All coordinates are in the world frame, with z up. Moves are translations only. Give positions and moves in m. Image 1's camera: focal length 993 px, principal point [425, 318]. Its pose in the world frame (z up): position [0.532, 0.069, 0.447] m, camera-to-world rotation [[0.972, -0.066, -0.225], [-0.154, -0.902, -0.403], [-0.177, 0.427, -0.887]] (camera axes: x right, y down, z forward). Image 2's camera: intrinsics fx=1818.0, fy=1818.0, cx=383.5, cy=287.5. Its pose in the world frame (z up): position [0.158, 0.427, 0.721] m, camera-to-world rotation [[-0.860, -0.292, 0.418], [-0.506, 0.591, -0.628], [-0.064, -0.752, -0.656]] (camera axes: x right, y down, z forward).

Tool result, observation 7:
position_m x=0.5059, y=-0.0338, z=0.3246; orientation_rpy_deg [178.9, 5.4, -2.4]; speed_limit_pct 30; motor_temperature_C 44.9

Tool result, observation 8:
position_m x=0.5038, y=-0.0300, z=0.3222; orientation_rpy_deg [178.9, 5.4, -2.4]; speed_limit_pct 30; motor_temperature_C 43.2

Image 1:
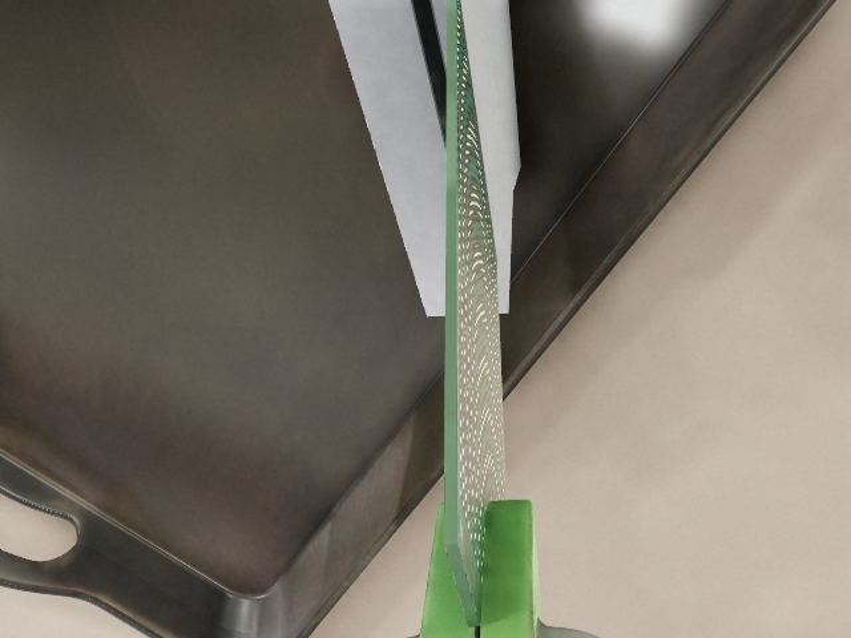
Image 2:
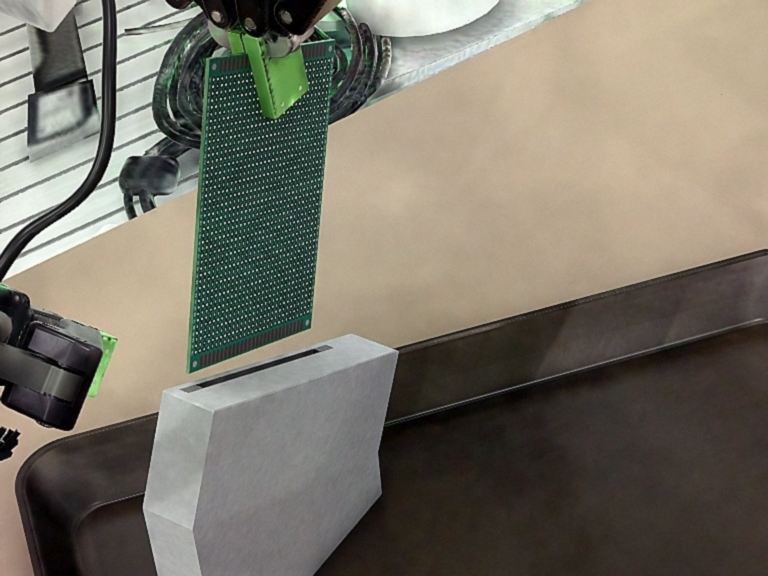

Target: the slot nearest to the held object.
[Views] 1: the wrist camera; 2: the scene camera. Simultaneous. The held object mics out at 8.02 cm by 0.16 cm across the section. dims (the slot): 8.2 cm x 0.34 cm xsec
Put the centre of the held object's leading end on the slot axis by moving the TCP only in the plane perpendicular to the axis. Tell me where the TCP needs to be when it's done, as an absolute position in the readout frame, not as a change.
x=0.4972, y=-0.0290, z=0.3228
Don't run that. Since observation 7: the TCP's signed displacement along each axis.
x=-0.0021, y=0.0038, z=-0.0024
